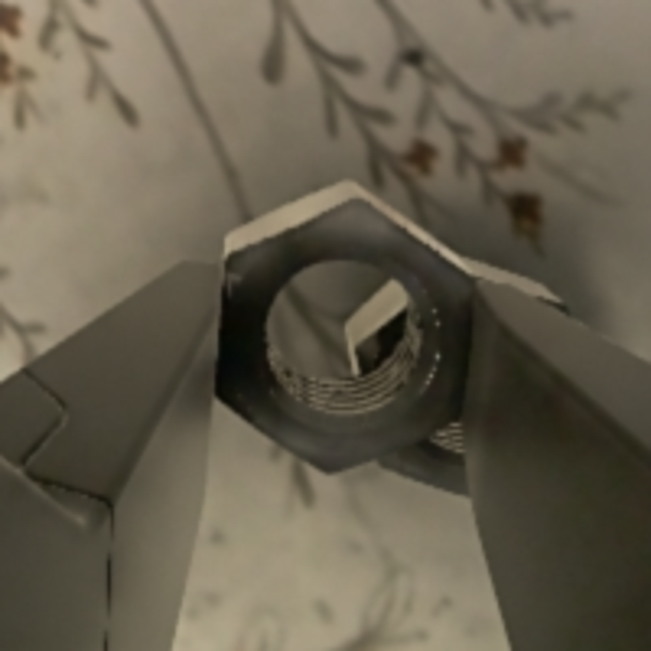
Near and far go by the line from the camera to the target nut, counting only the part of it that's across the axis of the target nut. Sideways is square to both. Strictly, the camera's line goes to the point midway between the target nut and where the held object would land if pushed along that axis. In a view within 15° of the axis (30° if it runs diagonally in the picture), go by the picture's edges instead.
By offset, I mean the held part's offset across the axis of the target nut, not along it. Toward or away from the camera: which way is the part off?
Toward the camera
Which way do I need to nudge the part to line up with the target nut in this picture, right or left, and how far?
Right, 8.4 mm
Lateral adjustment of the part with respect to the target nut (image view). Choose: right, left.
Right
